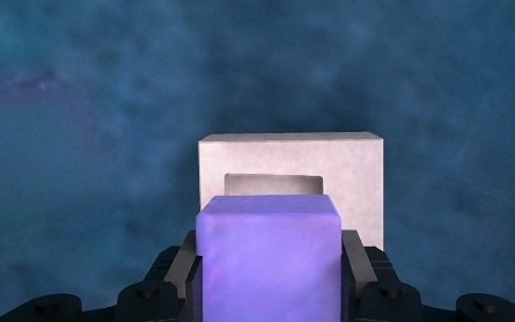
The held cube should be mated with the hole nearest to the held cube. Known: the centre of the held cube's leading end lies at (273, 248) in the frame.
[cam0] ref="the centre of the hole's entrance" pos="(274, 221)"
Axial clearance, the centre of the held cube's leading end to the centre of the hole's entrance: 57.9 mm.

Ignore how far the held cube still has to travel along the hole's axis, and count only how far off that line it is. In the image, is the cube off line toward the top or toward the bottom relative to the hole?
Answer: Toward the top
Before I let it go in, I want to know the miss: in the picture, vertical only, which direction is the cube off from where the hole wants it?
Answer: Up
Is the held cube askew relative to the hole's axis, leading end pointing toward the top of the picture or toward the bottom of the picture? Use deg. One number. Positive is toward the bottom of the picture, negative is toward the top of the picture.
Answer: 2
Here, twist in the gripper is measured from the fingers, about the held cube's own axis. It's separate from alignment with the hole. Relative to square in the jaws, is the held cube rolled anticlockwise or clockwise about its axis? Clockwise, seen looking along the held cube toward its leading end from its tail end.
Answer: anticlockwise
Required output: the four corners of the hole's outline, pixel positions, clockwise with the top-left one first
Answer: (222, 173), (324, 172), (324, 268), (224, 269)
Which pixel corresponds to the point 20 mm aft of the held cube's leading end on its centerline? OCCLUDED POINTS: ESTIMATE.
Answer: (272, 267)
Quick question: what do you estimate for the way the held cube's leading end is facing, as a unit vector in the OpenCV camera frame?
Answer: [-0.01, -0.05, 1.00]
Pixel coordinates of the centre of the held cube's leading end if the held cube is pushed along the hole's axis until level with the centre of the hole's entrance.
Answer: (276, 208)
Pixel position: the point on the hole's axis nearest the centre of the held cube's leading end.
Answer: (270, 265)
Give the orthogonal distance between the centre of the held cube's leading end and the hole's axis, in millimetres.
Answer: 5.7
